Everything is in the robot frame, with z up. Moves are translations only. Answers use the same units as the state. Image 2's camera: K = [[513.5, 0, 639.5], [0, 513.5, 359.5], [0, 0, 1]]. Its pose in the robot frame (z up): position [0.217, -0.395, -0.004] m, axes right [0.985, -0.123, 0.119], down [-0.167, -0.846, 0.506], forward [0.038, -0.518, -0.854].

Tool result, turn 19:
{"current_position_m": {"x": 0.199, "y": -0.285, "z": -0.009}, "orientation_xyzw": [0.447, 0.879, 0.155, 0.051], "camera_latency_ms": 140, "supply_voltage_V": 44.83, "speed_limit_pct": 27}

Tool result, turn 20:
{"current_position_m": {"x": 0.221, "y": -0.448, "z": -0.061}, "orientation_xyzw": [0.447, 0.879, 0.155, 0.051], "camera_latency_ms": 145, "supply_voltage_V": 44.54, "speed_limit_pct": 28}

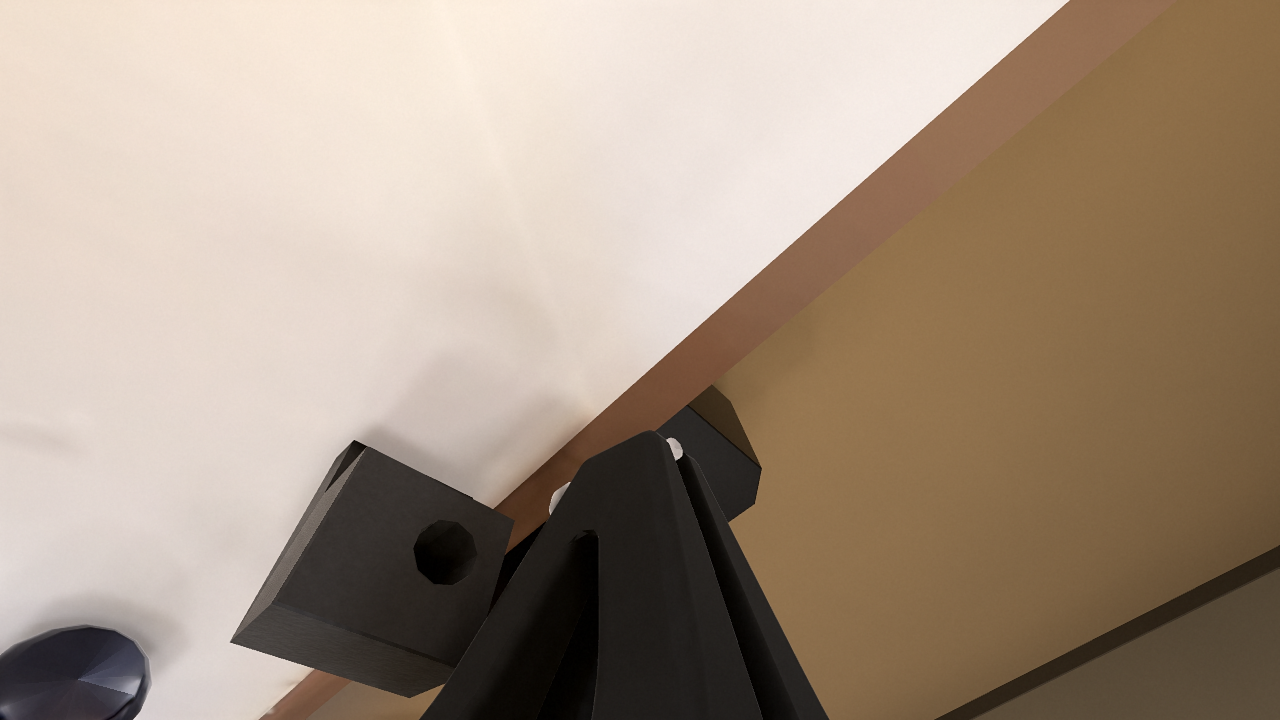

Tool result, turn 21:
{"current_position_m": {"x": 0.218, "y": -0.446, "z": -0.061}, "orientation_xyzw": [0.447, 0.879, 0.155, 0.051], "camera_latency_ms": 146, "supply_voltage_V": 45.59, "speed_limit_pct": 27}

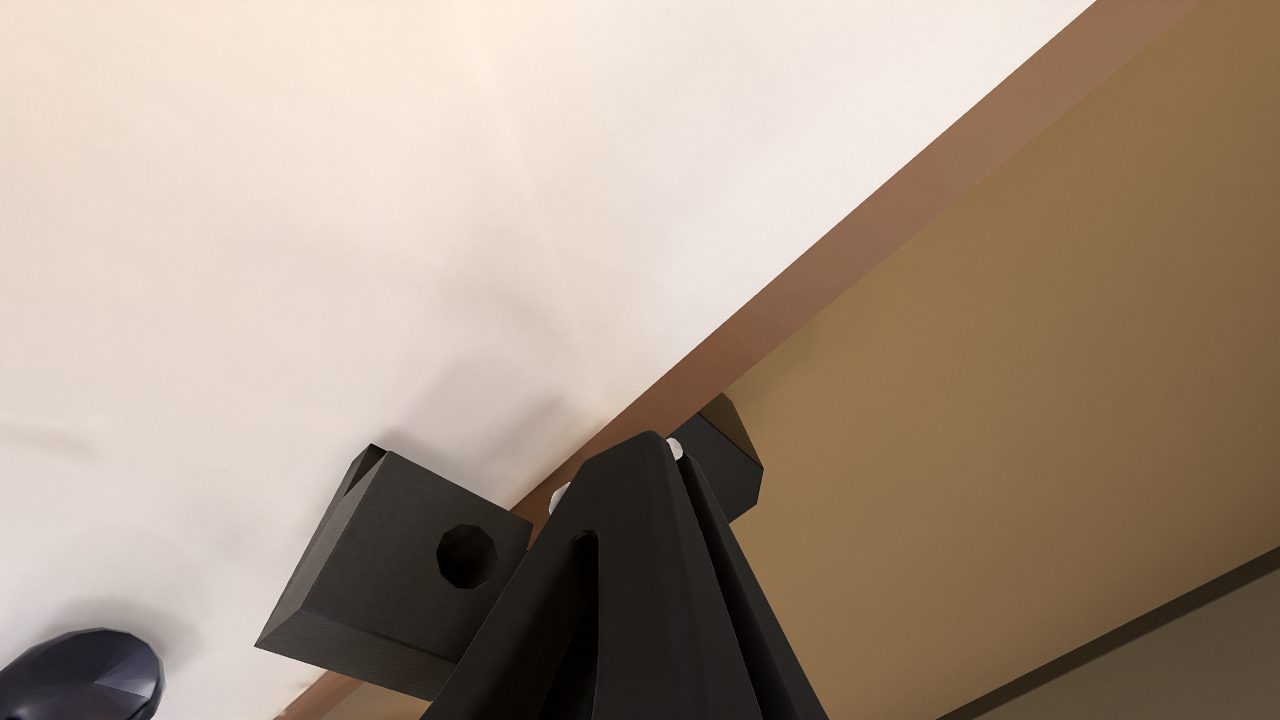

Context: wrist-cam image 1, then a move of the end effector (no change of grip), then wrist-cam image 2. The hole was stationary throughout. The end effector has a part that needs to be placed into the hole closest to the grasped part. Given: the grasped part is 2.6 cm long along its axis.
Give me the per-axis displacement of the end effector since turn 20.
{"x": -0.003, "y": 0.002, "z": 0.000}
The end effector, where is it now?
{"x": 0.218, "y": -0.446, "z": -0.061}
